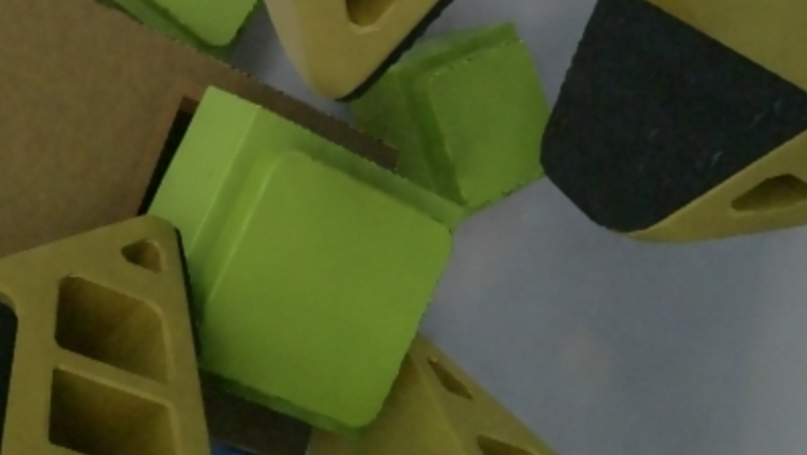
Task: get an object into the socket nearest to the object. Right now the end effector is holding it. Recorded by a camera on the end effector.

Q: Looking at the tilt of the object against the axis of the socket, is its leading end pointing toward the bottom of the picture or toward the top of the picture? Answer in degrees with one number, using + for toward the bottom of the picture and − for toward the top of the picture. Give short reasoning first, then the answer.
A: Leading end at (254, 233)
20 mm back along its center line: (314, 281)
If it were straight, that would be at (328, 252)
The difference has a component of 32.2 px toward the bottom of the picture
At about 8.6 px/mm, that's 32.2 / 8.6 = 3.7 mm
Its tail end leans asin(3.7 / 20) = 11° that way, so its leading end points toward the top of the picture
=> -11
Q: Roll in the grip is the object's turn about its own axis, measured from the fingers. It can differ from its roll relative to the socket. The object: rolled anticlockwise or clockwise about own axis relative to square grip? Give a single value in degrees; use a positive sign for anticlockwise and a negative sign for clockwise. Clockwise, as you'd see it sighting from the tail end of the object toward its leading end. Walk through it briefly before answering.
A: Across its leading end, its midline runs from (205, 337) to (302, 131)
Square in the fingers, that would run from (207, 338) to (301, 130)
So it's rolled about 1° clockwise
=> -1
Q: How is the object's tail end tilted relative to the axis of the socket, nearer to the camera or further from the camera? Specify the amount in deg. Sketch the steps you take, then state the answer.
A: Leading end at (254, 233)
20 mm back along its center line: (314, 281)
If it were straight, that would be at (328, 252)
The difference has a component of 5.9 px nearer to the camera
At about 7.27 px/mm, that's 5.9 / 7.27 = 0.8 mm
Its tail end leans asin(0.8 / 20) = 2° that way, so its leading end points further from the camera
=> Nearer, 2°
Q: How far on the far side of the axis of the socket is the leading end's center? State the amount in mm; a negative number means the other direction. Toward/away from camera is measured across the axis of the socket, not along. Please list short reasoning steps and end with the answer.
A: Leading end at (254, 233), socket at (236, 236)
Gap along the axis ≈ 8.8 mm
Pushed straight in, it lands at (228, 226)
Its miss has a component of 9.7 px nearer to the camera
Scale that way ≈ 6.01 px/mm
Offset = 9.7 / 6.01 = 1.6 mm
=> -1.6
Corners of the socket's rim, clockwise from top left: (183, 94), (355, 175), (289, 377), (100, 306)
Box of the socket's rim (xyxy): [100, 94, 355, 377]
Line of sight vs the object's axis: 27°
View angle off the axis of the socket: 26°
